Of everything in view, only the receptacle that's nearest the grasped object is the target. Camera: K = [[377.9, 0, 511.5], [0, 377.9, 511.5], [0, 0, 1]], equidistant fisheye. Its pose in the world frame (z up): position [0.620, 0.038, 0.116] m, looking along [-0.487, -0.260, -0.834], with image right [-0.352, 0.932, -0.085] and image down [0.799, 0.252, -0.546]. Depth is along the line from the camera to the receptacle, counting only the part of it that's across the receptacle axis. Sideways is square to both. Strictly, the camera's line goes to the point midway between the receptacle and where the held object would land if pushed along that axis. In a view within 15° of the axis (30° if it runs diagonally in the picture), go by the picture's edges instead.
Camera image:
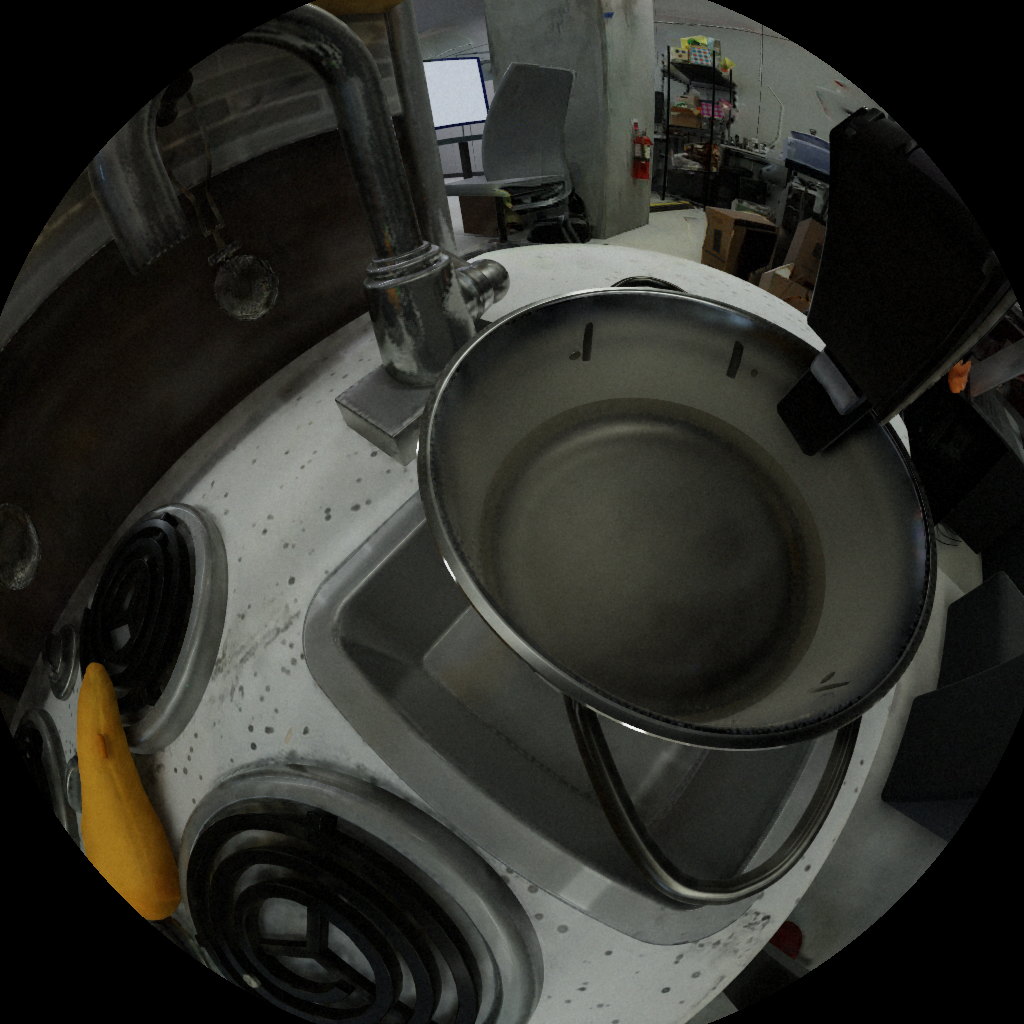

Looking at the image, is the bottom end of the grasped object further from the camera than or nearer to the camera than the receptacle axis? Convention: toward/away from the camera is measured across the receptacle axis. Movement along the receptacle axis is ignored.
nearer
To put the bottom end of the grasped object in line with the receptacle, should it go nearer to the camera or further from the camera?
further
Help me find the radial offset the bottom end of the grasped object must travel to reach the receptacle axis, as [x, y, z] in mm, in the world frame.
[-15.7, 11.1, 0.0]
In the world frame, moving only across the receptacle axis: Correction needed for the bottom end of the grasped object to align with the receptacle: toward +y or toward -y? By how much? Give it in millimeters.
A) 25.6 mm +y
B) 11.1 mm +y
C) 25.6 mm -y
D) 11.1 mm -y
B
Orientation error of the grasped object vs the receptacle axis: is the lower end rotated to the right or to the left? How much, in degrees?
left, 1 degree
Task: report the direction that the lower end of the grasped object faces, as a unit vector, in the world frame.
[0.00, -0.01, -1.00]
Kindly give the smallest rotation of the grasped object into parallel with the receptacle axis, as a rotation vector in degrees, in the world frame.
[1, 0, 0]
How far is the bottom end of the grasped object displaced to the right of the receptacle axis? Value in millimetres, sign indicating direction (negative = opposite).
-5.9
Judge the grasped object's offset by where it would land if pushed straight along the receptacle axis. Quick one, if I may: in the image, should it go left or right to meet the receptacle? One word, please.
right
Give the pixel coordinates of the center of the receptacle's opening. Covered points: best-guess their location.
(692, 521)
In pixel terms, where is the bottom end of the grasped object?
(658, 548)
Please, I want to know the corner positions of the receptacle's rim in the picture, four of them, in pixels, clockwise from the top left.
(322, 626), (637, 327), (873, 451), (700, 918)
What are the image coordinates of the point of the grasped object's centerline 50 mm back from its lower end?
(709, 448)
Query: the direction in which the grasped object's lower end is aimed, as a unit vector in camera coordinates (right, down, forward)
[0.07, 0.54, 0.84]
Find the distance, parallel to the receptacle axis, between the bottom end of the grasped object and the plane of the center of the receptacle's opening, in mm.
1.5 mm
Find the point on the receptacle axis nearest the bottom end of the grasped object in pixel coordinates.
(693, 518)
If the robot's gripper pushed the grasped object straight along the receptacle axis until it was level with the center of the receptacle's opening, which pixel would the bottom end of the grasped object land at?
(657, 550)
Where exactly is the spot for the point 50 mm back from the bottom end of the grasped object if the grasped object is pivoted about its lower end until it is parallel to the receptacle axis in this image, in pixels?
(706, 447)
